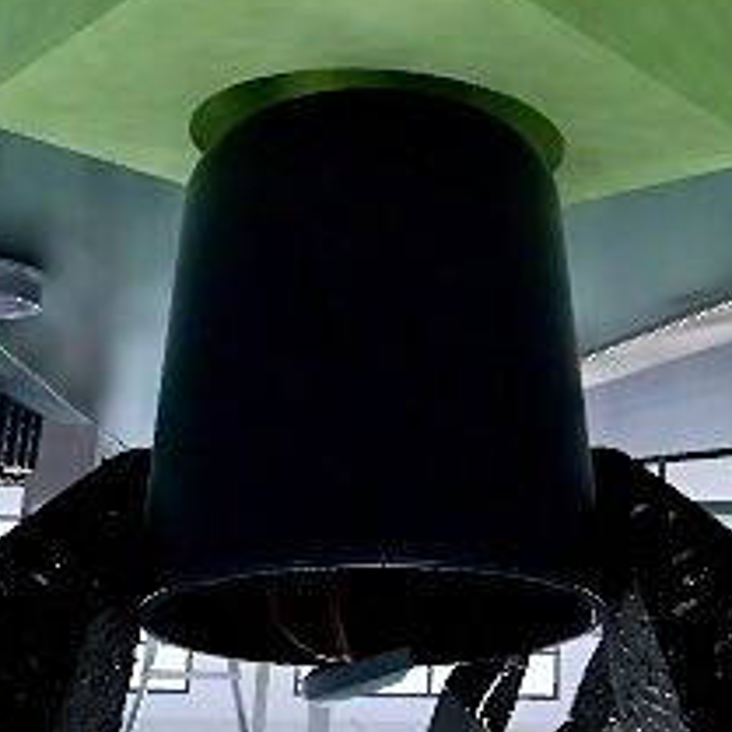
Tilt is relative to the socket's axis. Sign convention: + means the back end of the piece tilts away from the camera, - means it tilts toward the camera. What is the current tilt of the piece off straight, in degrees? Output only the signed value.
-18
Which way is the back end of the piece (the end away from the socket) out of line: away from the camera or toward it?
Toward it
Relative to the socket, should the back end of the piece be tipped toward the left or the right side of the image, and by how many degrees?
Toward the left side, 3 degrees
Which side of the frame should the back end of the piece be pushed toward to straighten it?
Left
